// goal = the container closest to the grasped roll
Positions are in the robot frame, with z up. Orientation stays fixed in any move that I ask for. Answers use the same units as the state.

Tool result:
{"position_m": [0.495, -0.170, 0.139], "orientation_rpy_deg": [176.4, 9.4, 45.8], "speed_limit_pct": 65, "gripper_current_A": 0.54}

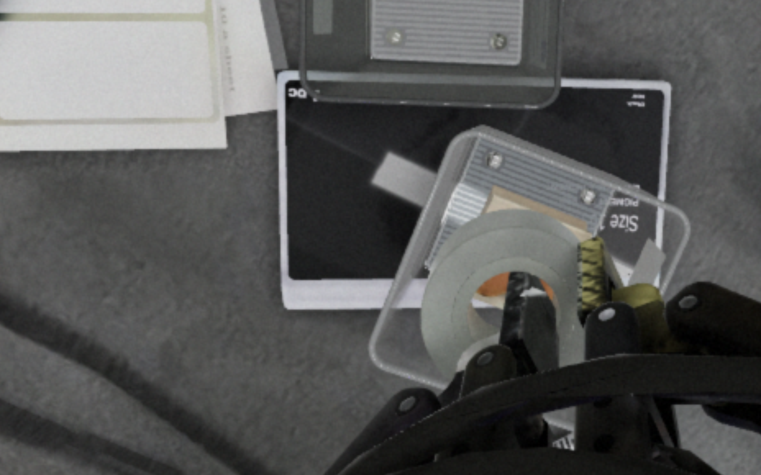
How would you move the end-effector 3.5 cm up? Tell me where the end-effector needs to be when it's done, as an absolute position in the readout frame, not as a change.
[0.495, -0.170, 0.174]
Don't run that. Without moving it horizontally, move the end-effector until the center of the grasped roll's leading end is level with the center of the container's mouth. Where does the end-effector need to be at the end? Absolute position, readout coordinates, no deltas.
[0.495, -0.170, 0.106]
